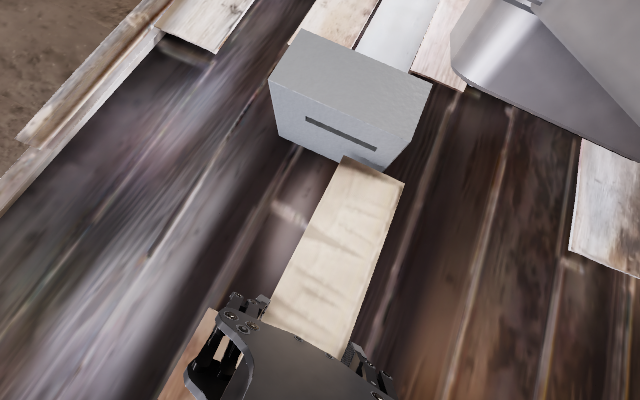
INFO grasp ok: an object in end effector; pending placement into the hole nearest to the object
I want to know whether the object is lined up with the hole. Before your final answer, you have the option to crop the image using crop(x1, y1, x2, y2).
crop(230, 60, 570, 400)
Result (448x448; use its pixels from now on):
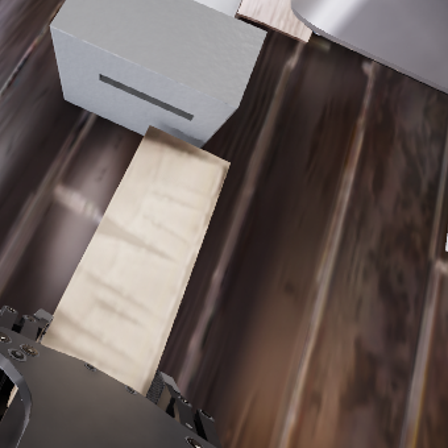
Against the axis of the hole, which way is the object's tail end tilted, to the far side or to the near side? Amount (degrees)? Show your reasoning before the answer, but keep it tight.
If it were straight, the object would be seen about 62° from end-on
It's seen about 56° from end-on
Its tail end leans 62 - 56 = 6° to the near side, so its leading end points to the far side
So: Near side, 6°
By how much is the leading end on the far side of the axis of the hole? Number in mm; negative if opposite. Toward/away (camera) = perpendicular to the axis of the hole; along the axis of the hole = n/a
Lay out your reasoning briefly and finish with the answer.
Leading end at [189, 144], hole at [145, 97]
Gap along the axis ≈ 7.1 mm
Pushed straight in, it lands at [192, 136]
Its miss has a component of 17.0 px to the far side
Scale that way ≈ 0.76 px/mm
Offset = 17.0 / 0.76 = 22.4 mm
So: 22.4
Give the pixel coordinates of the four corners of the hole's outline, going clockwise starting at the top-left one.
[99, 73], [194, 115], [191, 121], [99, 80]
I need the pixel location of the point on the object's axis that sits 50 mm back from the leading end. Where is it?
[163, 203]
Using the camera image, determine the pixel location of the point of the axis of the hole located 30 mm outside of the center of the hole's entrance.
[127, 134]
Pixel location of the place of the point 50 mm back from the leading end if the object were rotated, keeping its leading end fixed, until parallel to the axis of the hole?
[163, 205]
